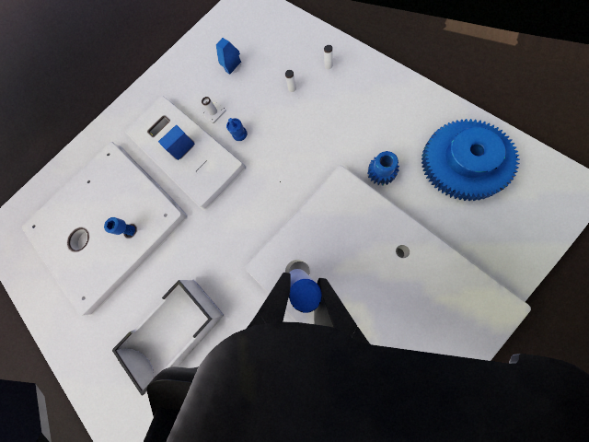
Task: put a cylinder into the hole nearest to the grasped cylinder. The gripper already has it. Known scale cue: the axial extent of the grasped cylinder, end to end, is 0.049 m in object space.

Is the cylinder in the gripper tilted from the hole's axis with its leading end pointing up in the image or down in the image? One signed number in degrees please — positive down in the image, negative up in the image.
-9
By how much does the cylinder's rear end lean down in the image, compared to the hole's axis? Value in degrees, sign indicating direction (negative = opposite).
9
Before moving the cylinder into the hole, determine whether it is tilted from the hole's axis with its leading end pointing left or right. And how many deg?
Left, 12 degrees
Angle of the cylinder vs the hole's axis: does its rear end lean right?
Yes
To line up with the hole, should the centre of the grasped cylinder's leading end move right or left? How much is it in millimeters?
Left, 1.3 mm
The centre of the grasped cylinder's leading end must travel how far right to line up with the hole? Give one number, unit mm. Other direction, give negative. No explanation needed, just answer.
-1.3
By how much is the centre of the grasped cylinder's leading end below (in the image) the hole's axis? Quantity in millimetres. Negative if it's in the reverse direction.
6.4
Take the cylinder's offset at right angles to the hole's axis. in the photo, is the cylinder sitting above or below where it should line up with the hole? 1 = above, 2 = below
2
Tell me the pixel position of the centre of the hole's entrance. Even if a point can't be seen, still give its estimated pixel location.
[297, 271]
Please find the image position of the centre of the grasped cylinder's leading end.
[297, 281]
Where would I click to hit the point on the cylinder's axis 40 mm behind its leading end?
[303, 292]
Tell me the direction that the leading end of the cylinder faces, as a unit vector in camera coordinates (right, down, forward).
[-0.07, 0.09, 0.99]
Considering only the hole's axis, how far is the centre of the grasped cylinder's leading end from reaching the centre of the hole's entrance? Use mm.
Hard to tell from nearly end-on: about 5 to 24 mm. A side view would help.
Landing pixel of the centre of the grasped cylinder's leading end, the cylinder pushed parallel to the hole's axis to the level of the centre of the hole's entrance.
[299, 281]
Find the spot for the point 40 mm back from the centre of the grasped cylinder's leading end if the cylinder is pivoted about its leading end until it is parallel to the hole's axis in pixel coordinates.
[286, 279]
